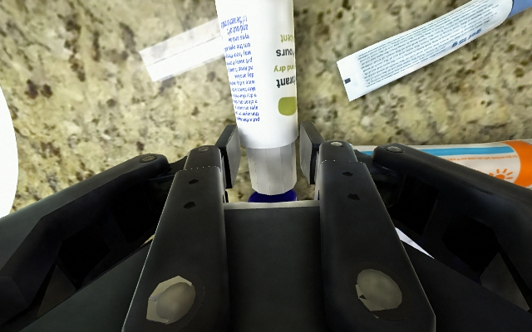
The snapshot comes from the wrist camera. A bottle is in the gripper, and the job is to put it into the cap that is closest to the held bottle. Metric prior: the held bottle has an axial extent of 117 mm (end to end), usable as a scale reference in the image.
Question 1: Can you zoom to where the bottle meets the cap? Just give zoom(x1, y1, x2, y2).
zoom(130, 0, 420, 290)
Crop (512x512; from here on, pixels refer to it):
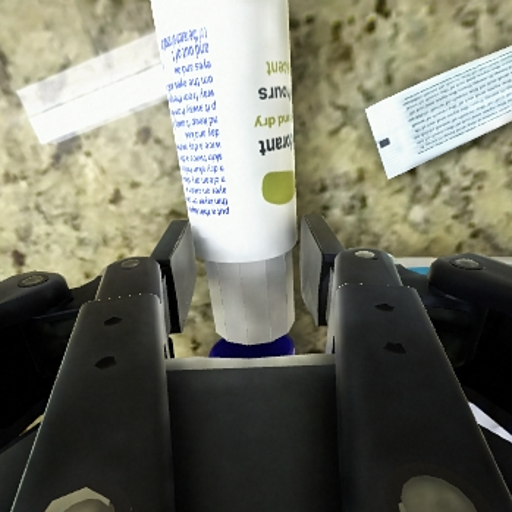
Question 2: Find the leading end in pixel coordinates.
[254, 320]
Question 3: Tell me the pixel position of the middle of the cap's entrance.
[251, 347]
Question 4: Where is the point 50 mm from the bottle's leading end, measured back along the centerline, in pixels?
[241, 197]
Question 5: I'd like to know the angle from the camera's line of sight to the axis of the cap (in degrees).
62 deg
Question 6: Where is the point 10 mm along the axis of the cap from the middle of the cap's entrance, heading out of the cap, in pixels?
[249, 326]
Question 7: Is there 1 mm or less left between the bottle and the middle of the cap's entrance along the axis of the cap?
No
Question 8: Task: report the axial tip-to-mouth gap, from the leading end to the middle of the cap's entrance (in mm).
14 mm
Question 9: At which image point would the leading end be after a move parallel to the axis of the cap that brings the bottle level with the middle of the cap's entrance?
[257, 351]
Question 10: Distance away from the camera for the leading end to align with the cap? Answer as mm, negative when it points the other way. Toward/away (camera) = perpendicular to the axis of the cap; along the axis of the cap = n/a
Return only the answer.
4
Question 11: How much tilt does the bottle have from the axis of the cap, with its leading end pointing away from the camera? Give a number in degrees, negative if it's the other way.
9
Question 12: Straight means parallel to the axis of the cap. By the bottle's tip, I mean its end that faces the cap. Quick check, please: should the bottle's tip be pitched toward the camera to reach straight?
Yes
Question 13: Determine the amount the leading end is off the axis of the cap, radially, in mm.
5 mm
